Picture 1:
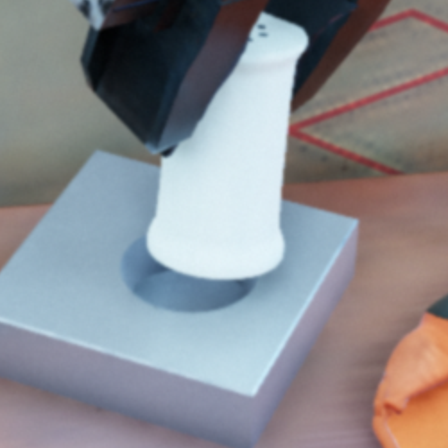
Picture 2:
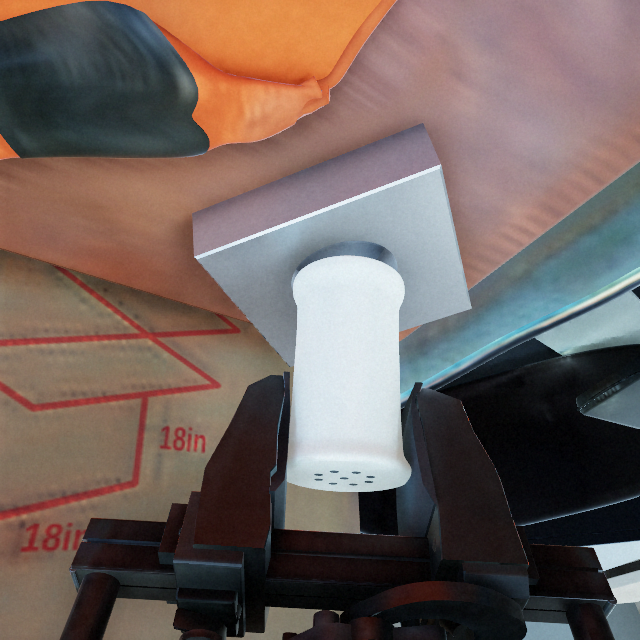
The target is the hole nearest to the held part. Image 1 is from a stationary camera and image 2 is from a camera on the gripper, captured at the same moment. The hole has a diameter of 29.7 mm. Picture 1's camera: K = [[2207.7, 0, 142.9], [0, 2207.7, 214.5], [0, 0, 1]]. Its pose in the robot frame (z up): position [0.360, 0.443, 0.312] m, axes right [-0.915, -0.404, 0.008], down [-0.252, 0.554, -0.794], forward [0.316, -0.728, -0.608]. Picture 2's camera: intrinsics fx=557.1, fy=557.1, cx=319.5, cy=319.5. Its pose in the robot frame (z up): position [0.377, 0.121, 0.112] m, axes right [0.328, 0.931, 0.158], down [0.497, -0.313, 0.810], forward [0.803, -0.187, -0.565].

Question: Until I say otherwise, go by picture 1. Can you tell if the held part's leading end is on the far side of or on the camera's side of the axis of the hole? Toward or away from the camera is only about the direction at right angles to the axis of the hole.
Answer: camera's side
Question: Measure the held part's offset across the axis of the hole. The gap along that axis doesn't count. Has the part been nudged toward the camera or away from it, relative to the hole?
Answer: Toward it
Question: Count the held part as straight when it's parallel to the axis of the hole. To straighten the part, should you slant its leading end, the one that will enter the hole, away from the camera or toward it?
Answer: away
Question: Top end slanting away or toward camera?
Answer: away
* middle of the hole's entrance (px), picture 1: [190, 267]
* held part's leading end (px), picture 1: [214, 250]
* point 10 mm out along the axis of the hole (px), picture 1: [191, 230]
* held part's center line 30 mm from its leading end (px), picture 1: [226, 118]
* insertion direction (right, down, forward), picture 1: [-0.01, 0.79, 0.61]
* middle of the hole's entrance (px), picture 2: [344, 278]
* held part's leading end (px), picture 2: [348, 286]
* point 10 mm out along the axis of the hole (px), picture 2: [351, 307]
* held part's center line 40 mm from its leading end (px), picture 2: [345, 436]
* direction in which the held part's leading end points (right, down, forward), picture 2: [0.04, -0.88, 0.48]
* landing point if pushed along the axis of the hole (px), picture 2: [343, 263]
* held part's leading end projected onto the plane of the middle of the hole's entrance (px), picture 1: [213, 279]
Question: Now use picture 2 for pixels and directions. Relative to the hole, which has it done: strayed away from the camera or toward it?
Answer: toward
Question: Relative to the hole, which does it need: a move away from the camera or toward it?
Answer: away
